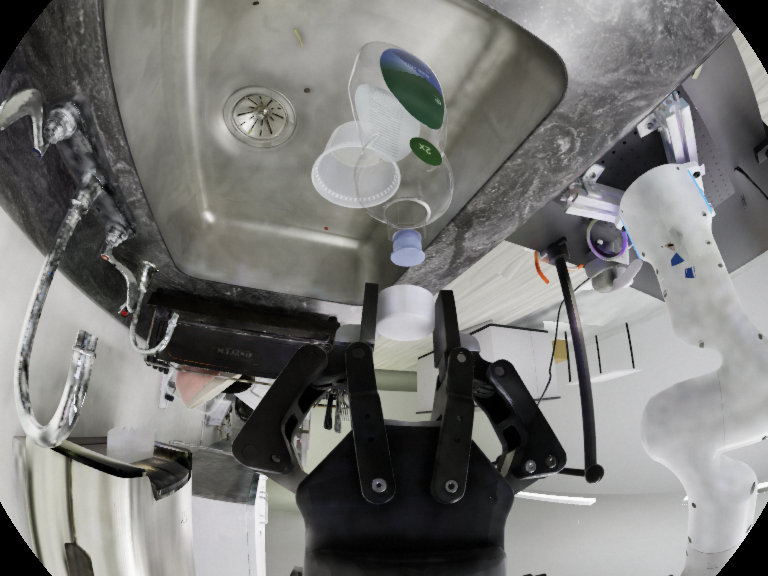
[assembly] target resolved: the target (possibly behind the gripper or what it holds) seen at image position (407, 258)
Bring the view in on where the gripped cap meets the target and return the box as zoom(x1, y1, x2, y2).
zoom(340, 220, 490, 370)
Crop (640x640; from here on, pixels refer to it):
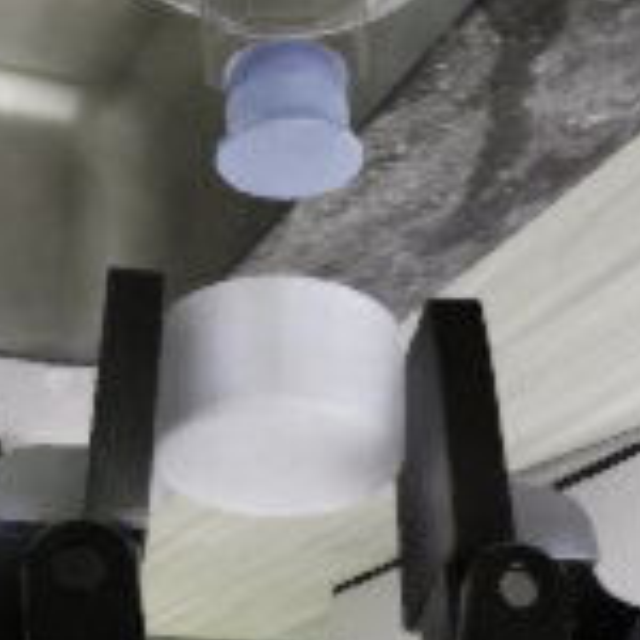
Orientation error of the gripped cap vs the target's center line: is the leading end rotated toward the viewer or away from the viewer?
away
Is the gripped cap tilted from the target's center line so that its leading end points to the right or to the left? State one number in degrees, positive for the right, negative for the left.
+2
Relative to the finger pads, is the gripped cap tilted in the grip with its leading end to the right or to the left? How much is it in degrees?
0°
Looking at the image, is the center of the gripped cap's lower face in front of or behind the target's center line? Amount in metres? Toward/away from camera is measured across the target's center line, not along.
in front, 0.0003 m
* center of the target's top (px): (288, 163)
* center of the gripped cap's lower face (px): (278, 344)
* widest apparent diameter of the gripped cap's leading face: 247 px
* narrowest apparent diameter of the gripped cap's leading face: 129 px
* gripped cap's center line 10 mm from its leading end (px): (277, 412)
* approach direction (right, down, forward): [0.01, -0.90, 0.43]
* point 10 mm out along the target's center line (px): (290, 226)
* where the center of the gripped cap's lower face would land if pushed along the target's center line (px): (274, 162)
